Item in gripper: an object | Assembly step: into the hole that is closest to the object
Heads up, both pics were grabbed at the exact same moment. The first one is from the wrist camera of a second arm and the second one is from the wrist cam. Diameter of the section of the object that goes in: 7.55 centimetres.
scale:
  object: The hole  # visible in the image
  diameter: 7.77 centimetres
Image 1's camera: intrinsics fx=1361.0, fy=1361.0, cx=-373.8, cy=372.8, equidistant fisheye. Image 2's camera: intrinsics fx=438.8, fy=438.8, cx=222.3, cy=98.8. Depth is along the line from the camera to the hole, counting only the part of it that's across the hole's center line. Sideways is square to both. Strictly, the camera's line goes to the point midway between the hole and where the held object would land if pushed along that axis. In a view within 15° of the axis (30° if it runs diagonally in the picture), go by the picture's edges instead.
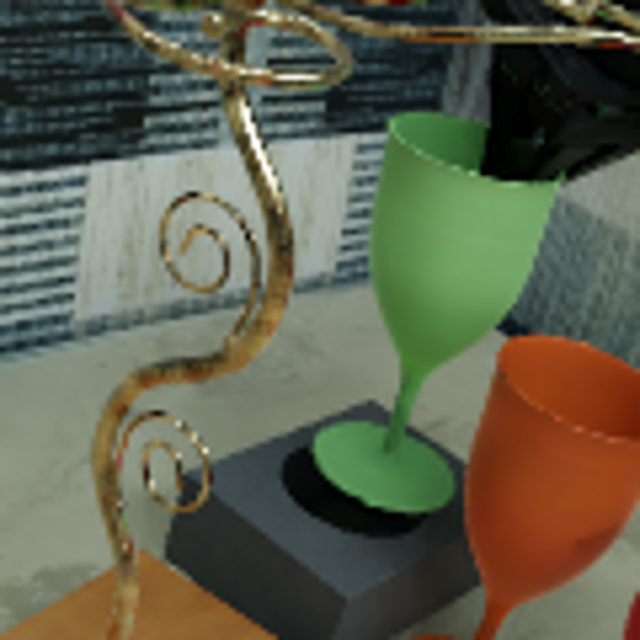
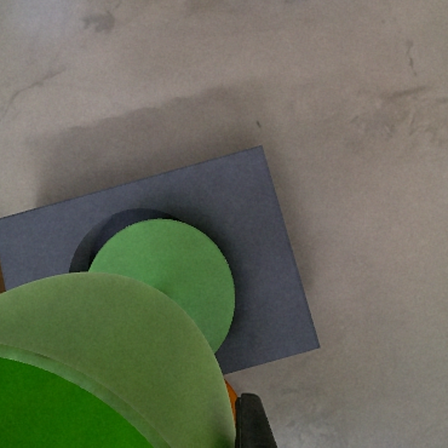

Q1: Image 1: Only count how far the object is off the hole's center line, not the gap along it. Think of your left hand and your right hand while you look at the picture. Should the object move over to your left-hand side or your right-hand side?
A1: It should move over to the left-hand side.
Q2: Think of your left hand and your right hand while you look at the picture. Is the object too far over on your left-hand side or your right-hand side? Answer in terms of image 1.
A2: It's too far over on the right-hand side.
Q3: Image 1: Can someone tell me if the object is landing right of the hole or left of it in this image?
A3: It's landing right of it.
